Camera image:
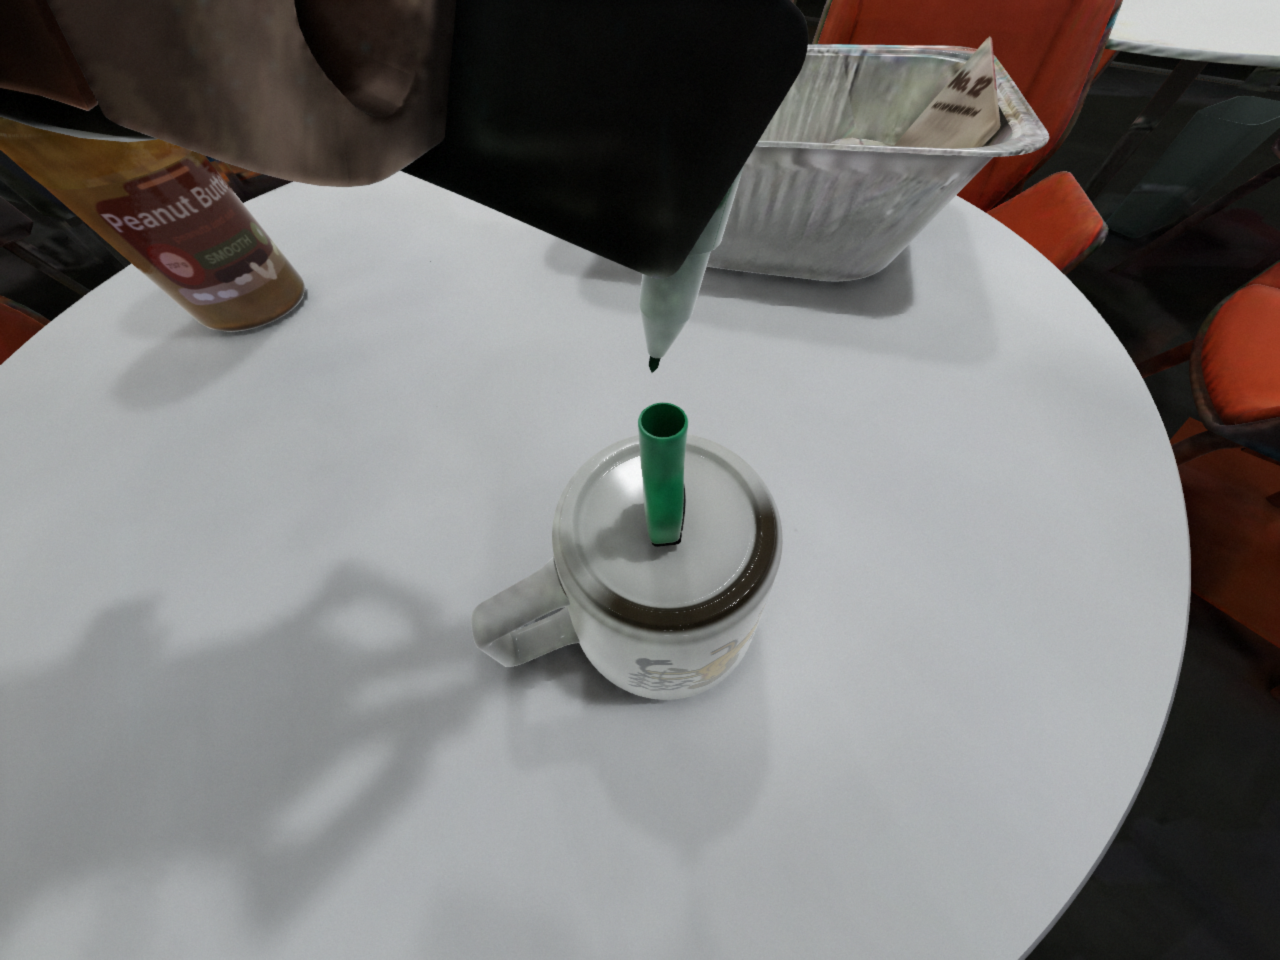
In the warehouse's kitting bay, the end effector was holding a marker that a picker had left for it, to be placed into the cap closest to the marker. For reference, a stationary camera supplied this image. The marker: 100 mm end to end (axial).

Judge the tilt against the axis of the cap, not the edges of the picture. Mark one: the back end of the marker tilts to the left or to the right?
right
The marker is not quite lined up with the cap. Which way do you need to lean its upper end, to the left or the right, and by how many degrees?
To the left, 10°
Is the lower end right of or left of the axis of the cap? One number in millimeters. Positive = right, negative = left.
-2
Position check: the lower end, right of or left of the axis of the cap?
left
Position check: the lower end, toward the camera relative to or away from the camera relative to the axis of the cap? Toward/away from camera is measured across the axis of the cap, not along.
toward
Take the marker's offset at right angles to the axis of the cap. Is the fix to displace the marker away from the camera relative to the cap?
Yes
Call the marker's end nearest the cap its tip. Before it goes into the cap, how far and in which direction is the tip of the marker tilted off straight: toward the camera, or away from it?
3° away from the camera
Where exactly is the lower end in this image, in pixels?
(651, 373)
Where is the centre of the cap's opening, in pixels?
(663, 420)
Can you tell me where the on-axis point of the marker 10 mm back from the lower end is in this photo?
(661, 328)
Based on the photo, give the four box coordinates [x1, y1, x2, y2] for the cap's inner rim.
[641, 403, 685, 437]
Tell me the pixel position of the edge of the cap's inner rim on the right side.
(685, 419)
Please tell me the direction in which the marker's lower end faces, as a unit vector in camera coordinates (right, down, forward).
[-0.13, 0.49, 0.86]
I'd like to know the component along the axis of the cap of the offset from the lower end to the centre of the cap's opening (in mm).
14
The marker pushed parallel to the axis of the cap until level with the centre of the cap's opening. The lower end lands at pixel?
(652, 423)
